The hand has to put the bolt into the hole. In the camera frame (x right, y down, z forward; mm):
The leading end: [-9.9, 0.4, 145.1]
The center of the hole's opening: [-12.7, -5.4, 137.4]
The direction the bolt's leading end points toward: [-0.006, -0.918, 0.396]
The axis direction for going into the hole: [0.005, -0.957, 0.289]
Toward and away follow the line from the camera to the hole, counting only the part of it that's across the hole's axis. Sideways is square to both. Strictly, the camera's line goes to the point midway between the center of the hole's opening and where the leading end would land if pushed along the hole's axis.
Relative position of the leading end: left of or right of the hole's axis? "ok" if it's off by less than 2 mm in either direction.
Right
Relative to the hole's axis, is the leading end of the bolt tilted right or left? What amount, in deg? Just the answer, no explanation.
0°
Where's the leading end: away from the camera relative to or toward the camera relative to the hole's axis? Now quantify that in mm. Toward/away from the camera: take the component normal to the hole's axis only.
8.8 mm away
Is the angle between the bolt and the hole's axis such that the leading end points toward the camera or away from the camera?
Away
